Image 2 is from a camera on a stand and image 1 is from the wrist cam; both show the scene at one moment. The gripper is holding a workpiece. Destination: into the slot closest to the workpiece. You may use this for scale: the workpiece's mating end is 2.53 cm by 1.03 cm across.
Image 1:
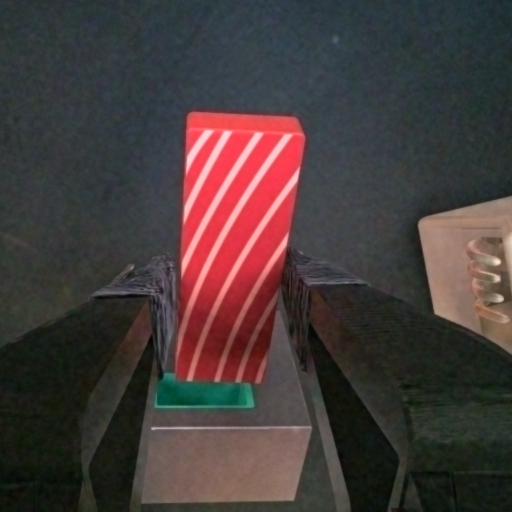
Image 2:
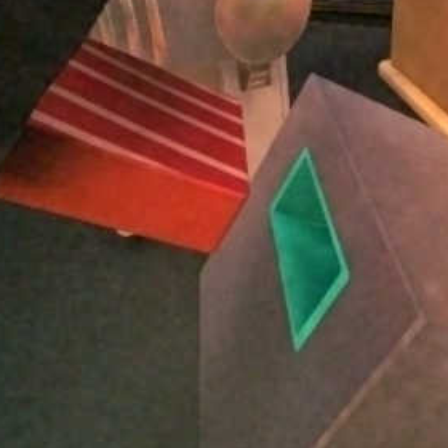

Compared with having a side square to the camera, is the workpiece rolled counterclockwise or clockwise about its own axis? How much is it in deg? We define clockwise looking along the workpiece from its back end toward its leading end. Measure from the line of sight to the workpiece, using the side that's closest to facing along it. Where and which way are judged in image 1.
counterclockwise, 7°
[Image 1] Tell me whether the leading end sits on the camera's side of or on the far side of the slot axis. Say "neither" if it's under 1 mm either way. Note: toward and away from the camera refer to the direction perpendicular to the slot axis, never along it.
camera's side
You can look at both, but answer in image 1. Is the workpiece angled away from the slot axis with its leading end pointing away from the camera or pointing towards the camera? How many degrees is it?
0°
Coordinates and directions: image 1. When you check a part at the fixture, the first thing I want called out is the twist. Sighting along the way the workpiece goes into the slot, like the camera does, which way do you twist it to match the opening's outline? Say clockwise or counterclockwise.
counterclockwise
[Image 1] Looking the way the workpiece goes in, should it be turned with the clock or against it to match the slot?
Against it
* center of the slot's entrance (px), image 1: [201, 389]
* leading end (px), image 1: [218, 370]
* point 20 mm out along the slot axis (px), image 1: [205, 341]
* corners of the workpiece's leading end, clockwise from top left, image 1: [175, 356], [260, 358], [264, 384], [174, 381]
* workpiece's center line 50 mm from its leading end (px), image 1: [234, 221]
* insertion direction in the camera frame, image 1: [-0.07, 0.83, 0.55]
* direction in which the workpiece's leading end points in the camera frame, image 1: [-0.06, 0.83, 0.56]
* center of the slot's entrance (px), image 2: [301, 235]
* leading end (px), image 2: [231, 169]
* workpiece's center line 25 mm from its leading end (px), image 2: [38, 103]
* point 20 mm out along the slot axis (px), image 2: [169, 196]
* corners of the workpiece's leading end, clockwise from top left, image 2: [242, 99], [253, 198], [217, 258], [215, 149]
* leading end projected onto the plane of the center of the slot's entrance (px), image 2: [310, 197]
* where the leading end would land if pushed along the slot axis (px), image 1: [215, 401]
